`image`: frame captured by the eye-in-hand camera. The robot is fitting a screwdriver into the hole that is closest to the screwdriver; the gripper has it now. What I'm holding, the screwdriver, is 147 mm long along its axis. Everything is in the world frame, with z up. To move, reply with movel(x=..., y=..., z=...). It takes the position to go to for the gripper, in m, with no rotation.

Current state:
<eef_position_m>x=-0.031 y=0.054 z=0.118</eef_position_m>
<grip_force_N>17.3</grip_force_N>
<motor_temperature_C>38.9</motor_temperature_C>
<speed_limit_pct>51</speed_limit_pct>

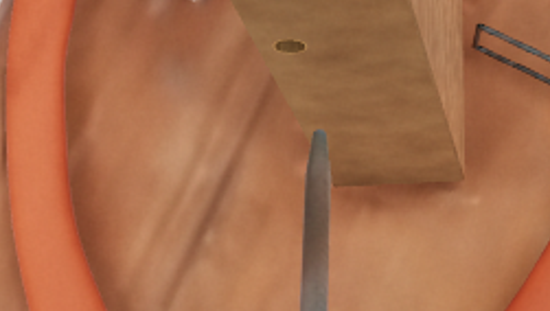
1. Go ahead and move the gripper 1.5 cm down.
movel(x=-0.031, y=0.054, z=0.103)
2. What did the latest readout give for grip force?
17.3 N
